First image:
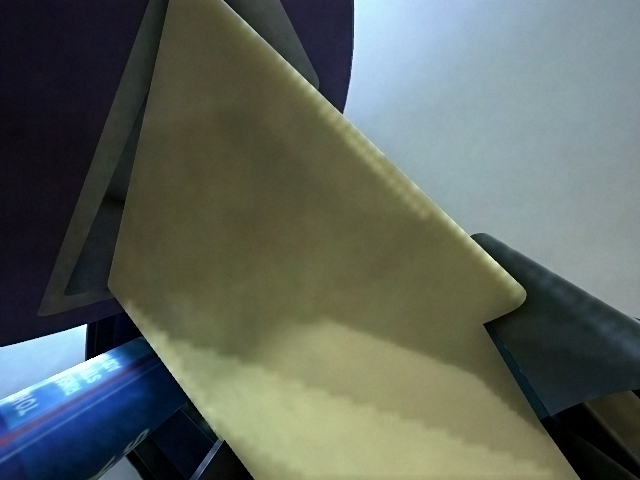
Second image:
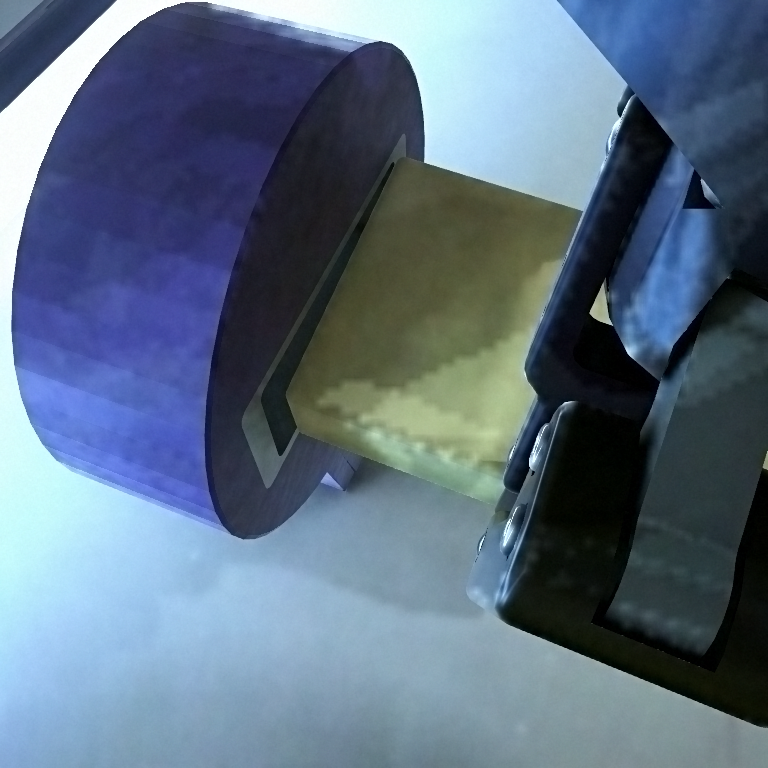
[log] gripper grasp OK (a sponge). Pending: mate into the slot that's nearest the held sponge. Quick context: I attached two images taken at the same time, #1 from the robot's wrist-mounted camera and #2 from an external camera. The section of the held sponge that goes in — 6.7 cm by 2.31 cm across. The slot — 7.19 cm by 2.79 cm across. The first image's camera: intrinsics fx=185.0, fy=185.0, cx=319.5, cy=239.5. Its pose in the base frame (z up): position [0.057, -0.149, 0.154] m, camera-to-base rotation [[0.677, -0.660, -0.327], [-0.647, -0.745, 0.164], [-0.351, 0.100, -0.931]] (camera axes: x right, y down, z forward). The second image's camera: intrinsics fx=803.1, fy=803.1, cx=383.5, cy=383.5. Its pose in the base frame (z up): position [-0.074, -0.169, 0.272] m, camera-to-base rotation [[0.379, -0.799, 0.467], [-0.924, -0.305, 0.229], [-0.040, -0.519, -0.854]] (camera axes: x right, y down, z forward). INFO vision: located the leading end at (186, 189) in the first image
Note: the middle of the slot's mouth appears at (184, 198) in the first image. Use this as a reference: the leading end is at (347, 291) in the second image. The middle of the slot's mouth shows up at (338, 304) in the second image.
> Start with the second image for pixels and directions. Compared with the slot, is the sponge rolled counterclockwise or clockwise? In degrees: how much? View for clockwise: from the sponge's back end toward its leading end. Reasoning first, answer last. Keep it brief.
Across its leading end, its midline runs from (288, 415) to (399, 181)
Matched to the slot, that would run from (286, 406) to (398, 193)
So it's rolled about 8° counterclockwise
Answer: Counterclockwise, 8 deg

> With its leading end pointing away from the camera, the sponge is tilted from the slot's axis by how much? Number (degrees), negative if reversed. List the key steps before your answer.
Leading end at (347, 291)
30 mm back along its center line: (468, 332)
If it were straight, that would be at (468, 328)
The difference has a component of 1.2 px farther from the camera
At about 0.66 px/mm, that's 1.2 / 0.66 = 1.8 mm
Its back end leans asin(1.8 / 30) = 3° that way, so its leading end points closer to the camera
Answer: -3

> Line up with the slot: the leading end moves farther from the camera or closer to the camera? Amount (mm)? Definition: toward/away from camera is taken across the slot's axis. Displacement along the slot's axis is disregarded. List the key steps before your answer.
The second image: leading end at (347, 291), slot at (338, 304)
The first image: leading end at (186, 189), slot at (184, 198)
Let g be the gap along the axis, d the offset away from the second image's camera, and s the offset downward in the second image
s ≈ -3.6 mm
In the second image it looks 1.0 mm out along the axis: 0.95 g + 0.31 d = 1.0
In the first image it looks 1.5 mm across the axis (right is positive): 0.98 d - 0.21 s = 1.5
Solving: g = 0.8 mm, d = 0.8 mm
Answer: Closer, 0.8 mm

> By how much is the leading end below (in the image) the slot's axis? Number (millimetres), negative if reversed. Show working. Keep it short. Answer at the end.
Leading end at (347, 291), slot at (338, 304)
Gap along the axis ≈ 0.9 mm
Pushed straight in, it lands at (344, 290)
Its miss has a component of 15.5 px up in the image
Scale that way ≈ 4.27 px/mm
Offset = 15.5 / 4.27 = 3.6 mm
Answer: -3.6

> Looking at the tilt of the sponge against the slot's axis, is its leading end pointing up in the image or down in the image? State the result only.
Up

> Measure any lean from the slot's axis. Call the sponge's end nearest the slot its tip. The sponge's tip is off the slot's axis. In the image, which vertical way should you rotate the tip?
Down
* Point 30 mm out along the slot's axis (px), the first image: (253, 290)
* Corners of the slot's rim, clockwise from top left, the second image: (394, 158), (397, 236), (280, 459), (259, 397)
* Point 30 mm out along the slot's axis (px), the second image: (459, 342)
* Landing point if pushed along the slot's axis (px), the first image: (184, 187)

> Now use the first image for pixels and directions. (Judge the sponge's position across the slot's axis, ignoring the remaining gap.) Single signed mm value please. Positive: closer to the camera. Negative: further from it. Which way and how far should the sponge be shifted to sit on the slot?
-3.4

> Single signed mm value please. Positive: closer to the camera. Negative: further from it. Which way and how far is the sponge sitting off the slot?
3.4

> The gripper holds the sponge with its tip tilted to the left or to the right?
The tip is tilted to the left.

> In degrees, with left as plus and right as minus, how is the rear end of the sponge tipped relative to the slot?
-3°
